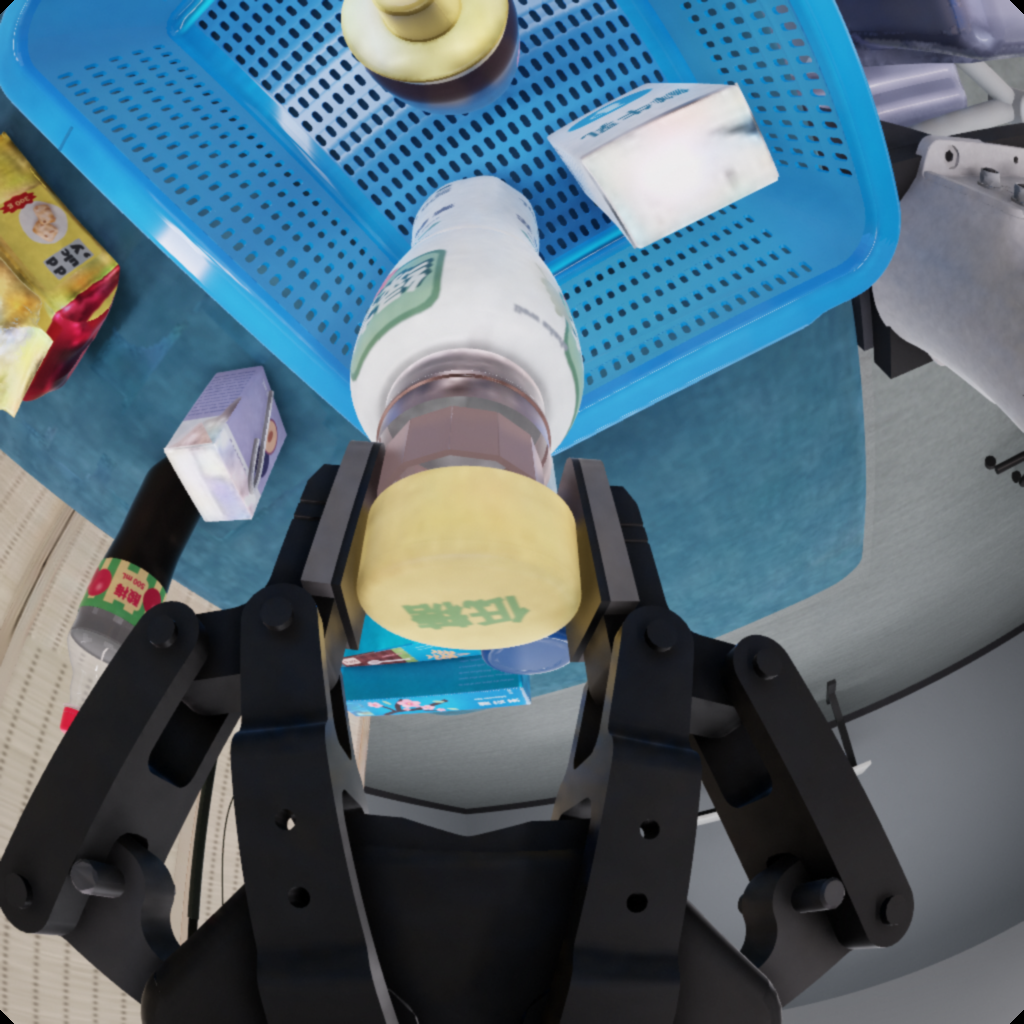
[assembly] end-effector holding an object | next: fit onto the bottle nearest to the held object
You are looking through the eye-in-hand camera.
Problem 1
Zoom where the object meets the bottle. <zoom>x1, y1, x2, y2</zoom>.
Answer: <zoom>320, 360, 690, 730</zoom>
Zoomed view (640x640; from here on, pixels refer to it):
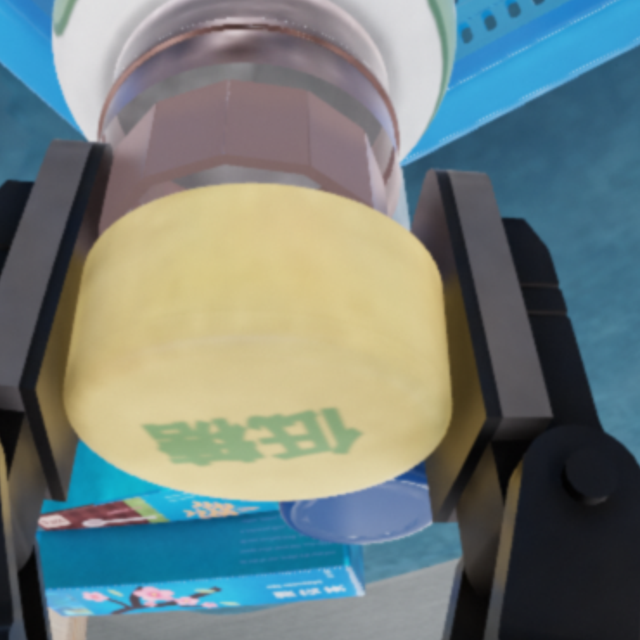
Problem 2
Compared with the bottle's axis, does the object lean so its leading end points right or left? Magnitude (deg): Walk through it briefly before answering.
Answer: Leading end at [261, 301]
10 mm back along its center line: [258, 380]
If it were straight, that would be at [260, 374]
The difference has a component of 2.2 px left
At about 9.47 px/mm, that's 2.2 / 9.47 = 0.2 mm
Its back end leans asin(0.2 / 10) = 1° that way, so its leading end points right
So: right, 1°
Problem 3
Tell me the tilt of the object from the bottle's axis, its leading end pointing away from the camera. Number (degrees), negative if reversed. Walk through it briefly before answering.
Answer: Leading end at [261, 301]
10 mm back along its center line: [258, 380]
If it were straight, that would be at [260, 374]
The difference has a component of 5.9 px away from the camera
At about 5.42 px/mm, that's 5.9 / 5.42 = 1.1 mm
Its back end leans asin(1.1 / 10) = 6° that way, so its leading end points toward the camera
So: -6
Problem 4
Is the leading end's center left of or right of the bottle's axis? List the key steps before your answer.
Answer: Leading end at [261, 301], bottle at [243, 269]
Gap along the axis ≈ 4.6 mm
Pushed straight on, it lands at [262, 271]
Its miss has a component of 18.8 px right
Scale that way ≈ 8.63 px/mm
Offset = 18.8 / 8.63 = 2.2 mm
So: right
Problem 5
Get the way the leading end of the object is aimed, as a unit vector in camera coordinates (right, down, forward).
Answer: [-0.01, -0.80, 0.59]
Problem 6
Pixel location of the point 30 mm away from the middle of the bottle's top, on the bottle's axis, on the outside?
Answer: [237, 504]
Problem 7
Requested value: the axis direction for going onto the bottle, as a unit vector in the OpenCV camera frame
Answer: [-0.04, -0.74, 0.68]
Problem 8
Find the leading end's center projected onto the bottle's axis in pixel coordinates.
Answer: [242, 299]
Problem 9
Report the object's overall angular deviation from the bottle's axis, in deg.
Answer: 6°
